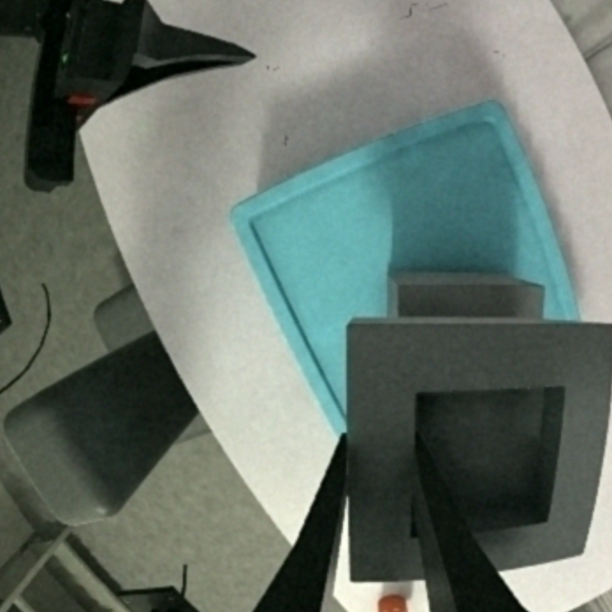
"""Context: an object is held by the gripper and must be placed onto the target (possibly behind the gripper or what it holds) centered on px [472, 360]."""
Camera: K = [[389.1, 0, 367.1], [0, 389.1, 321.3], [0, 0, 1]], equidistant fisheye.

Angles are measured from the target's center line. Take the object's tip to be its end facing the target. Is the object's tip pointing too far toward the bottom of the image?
Yes

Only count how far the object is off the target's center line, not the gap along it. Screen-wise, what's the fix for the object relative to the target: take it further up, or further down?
Take it further up on the screen.

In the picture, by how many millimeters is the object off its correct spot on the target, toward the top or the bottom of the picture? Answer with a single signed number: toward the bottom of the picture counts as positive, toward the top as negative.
+12.8 mm

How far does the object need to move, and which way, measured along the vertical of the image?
12.8 mm toward the top

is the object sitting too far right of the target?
no

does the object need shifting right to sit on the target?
yes

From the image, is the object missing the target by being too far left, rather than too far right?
Yes
